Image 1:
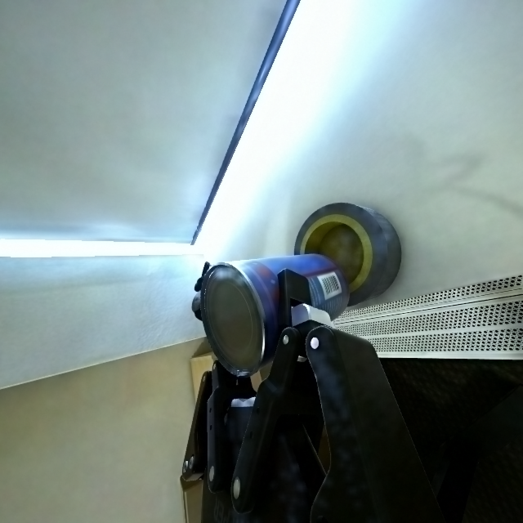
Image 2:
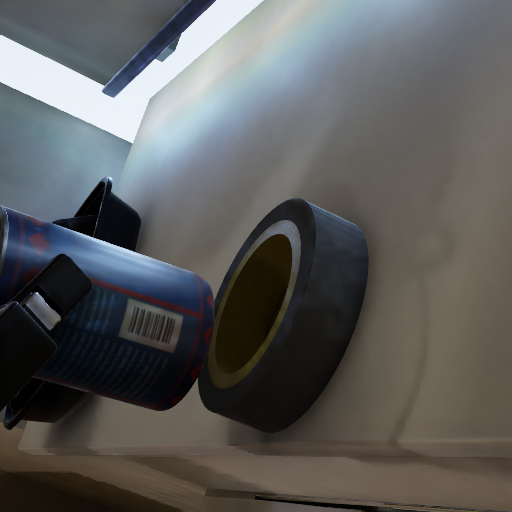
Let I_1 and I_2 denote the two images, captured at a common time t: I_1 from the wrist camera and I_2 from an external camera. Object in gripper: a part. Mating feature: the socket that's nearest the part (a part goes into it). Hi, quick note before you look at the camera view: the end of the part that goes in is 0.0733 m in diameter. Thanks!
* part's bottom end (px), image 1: (315, 287)
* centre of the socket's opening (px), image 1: (329, 255)
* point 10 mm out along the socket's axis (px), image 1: (324, 255)
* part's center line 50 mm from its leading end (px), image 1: (286, 297)
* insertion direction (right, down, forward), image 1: [0.83, -0.03, 0.56]
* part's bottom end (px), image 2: (177, 342)
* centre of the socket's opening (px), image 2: (252, 303)
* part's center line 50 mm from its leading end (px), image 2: (90, 315)
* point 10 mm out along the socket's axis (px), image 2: (235, 295)
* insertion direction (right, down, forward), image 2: [0.86, 0.39, 0.34]
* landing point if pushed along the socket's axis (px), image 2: (224, 361)
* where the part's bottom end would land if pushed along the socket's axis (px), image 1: (331, 284)

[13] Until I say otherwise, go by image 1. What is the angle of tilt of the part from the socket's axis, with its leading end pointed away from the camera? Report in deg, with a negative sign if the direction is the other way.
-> +9

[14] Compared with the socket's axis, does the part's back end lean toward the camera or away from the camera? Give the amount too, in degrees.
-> toward, 9 degrees

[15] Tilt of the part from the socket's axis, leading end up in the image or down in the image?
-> up

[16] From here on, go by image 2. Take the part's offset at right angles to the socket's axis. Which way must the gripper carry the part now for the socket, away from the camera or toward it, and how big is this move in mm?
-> Toward the camera, 4 mm.
